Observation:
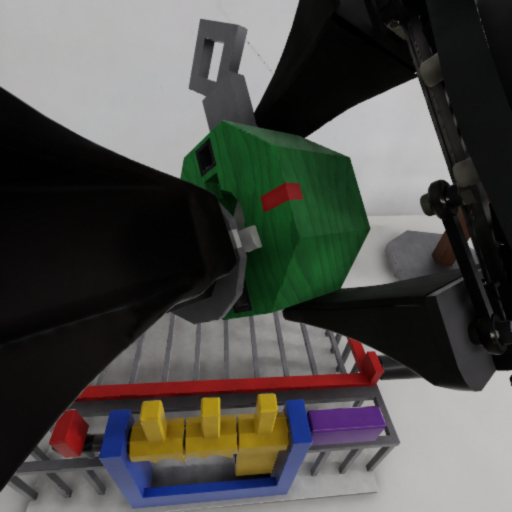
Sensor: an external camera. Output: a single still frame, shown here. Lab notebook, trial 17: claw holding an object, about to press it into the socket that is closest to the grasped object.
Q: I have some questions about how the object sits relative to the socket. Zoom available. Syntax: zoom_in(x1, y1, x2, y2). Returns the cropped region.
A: zoom_in(100, 30, 410, 340)
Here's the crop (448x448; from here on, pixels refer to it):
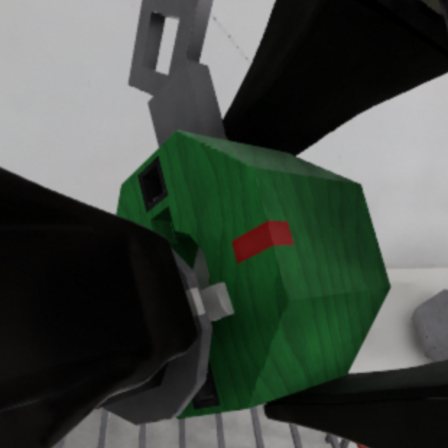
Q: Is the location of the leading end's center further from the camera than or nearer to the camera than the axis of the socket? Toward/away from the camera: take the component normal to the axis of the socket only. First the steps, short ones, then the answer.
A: Leading end at (175, 319), socket at (176, 282)
Gap along the axis ≈ 4.8 mm
Pushed straight in, it lands at (191, 316)
Its miss has a component of 10.2 px nearer to the camera
Scale that way ≈ 2.5 px/mm
Offset = 10.2 / 2.5 = 4.1 mm
Final answer: Nearer
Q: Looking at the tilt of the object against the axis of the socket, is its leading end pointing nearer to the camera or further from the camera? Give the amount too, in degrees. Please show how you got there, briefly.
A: If it were straight, the object would be seen about 54° from end-on
It's seen about 42° from end-on
Its rear end leans 54 - 42 = 12° nearer to the camera, so its leading end points further from the camera
Final answer: Further, 12 degrees
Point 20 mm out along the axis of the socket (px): (103, 288)
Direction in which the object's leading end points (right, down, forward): [0.57, -0.15, 0.81]
